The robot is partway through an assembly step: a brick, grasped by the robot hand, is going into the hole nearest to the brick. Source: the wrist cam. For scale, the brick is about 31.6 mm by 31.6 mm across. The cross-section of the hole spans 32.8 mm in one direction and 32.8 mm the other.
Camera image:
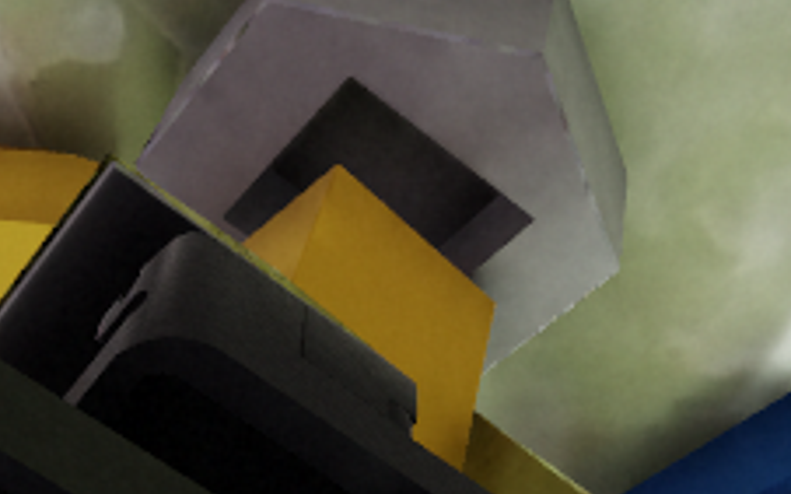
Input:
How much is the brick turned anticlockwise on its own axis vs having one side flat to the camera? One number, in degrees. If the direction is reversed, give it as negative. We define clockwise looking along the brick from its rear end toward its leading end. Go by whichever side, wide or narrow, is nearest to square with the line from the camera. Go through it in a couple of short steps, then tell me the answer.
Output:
Across its leading end, its midline runs from [267, 221] to [422, 352]
Square to the camera, that would run from [246, 254] to [447, 323]
So it's rolled about 27° clockwise
=> -27
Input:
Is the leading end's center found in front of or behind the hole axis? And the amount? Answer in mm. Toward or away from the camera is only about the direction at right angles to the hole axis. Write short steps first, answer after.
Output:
Leading end at [347, 288], hole at [373, 218]
Gap along the axis ≈ 2.6 mm
Pushed straight in, it lands at [351, 278]
Its miss has a component of 63.5 px away from the viewer
Scale that way ≈ 5.25 px/mm
Offset = 63.5 / 5.25 = 12.1 mm
=> 12.1 mm behind
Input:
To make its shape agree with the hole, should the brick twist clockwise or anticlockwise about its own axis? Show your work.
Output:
Across its leading end, its midline runs from [267, 221] to [422, 352]
Matched to the hole, that would run from [261, 227] to [429, 347]
So it's rolled about 5° clockwise
=> Anticlockwise
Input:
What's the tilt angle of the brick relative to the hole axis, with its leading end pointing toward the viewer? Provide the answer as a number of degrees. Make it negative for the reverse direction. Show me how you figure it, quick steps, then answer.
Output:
Leading end at [347, 288]
10 mm back along its center line: [332, 332]
If it were straight, that would be at [333, 333]
The difference has a component of 0.2 px toward the viewer
At about 5.04 px/mm, that's 0.2 / 5.04 = 0.0 mm
Its rear end leans asin(0.0 / 10) = 0° that way
=> 0
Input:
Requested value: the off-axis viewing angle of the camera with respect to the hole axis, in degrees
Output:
38
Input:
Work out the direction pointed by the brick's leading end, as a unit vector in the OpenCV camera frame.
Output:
[0.20, -0.66, 0.72]
